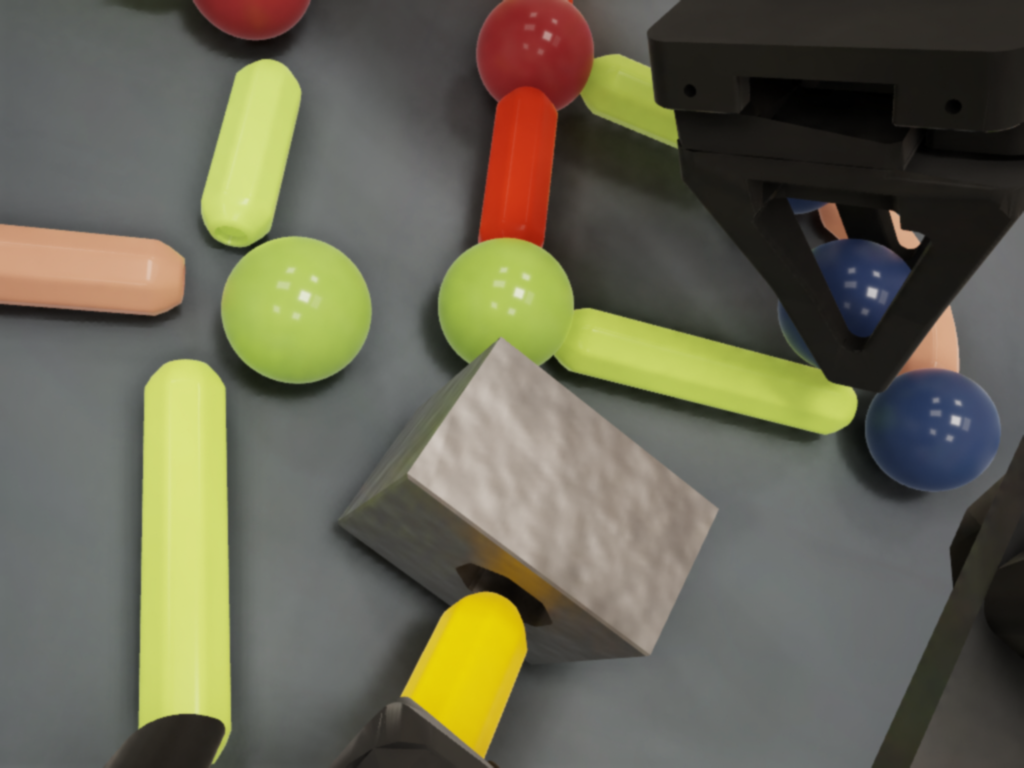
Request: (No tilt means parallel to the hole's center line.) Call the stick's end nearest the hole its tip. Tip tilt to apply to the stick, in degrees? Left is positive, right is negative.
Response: -4°
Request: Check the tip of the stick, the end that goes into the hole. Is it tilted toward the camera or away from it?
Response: Away from it
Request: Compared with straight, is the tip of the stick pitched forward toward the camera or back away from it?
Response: The tip is pitched back away from the camera.
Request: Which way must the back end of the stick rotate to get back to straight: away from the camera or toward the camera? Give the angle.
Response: Away from the camera, 21°
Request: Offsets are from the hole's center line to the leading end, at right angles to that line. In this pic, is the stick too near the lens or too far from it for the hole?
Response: Too far
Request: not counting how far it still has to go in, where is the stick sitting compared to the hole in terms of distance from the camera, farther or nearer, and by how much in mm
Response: farther, 1.9 mm
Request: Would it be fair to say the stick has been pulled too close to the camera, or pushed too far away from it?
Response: pushed
